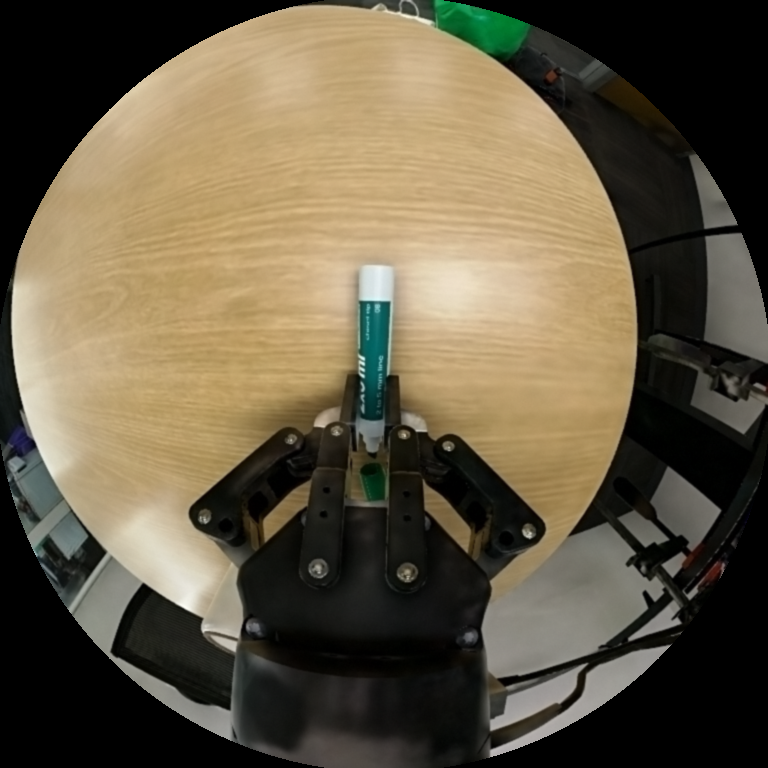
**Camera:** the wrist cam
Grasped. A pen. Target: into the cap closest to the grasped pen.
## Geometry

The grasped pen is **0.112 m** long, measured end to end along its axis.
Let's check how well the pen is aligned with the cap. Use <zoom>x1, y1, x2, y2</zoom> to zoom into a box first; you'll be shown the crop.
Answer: <zoom>320, 400, 420, 500</zoom>
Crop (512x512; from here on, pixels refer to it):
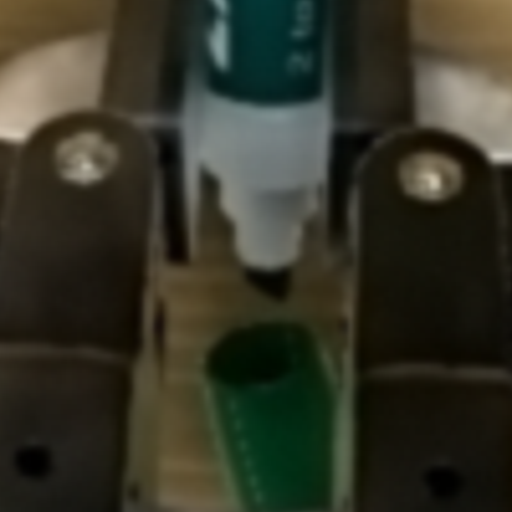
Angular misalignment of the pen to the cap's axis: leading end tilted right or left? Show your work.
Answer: Leading end at (274, 294)
30 mm back along its center line: (279, 75)
If it were straight, that would be at (213, 80)
The difference has a component of 64.5 px right
At about 8.77 px/mm, that's 64.5 / 8.77 = 7.4 mm
Its back end leans asin(7.4 / 30) = 14° that way, so its leading end points left
Answer: left
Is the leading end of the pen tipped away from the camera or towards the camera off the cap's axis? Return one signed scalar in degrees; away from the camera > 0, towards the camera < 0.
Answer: +3
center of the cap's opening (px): (259, 353)
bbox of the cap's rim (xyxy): [208, 321, 311, 386]
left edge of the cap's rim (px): (208, 368)
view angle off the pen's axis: 56 degrees
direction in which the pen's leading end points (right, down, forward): [-0.04, 0.95, 0.32]
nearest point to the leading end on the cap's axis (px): (243, 301)
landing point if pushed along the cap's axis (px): (290, 346)
